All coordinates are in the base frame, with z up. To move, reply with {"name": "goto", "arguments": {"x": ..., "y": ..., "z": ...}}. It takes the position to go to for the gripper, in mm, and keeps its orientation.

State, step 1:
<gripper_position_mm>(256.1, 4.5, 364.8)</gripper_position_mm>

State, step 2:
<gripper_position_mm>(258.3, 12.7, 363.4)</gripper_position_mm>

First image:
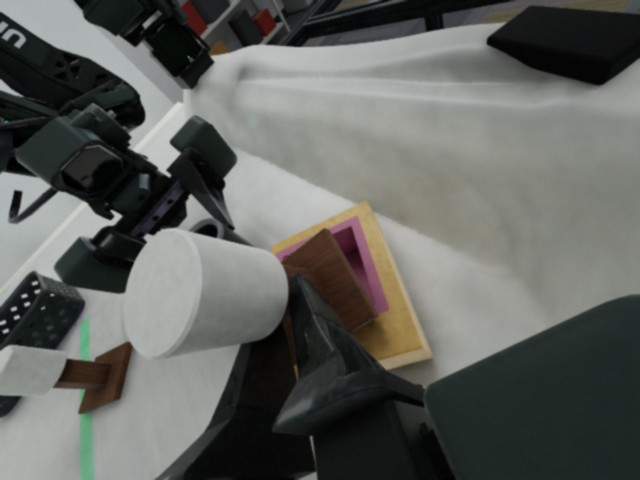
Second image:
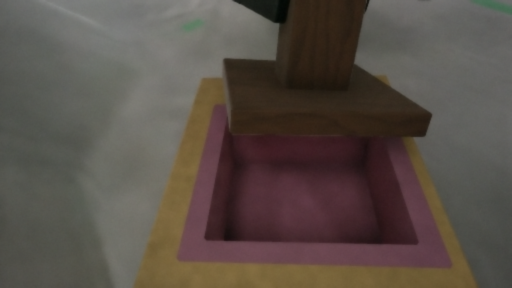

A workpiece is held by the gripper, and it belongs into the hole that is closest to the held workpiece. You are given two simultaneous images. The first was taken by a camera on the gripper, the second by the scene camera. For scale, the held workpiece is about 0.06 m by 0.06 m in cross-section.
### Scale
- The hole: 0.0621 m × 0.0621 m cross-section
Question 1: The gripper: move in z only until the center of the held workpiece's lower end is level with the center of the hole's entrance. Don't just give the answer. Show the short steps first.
Now at (258.3, 12.7, 363.4)
Move by (0.0, 0.0, -14.3)
x: 258.3 + 0.0 = 258.3
y: 12.7 + 0.0 = 12.7
z: 363.4 - 14.3 = 349.1
Final answer: {"name": "goto", "arguments": {"x": 258.3, "y": 12.7, "z": 349.1}}

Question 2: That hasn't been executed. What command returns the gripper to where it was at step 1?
{"name": "goto", "arguments": {"x": 256.1, "y": 4.5, "z": 364.8}}

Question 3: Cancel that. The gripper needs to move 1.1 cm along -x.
{"name": "goto", "arguments": {"x": 247.3, "y": 12.7, "z": 363.4}}
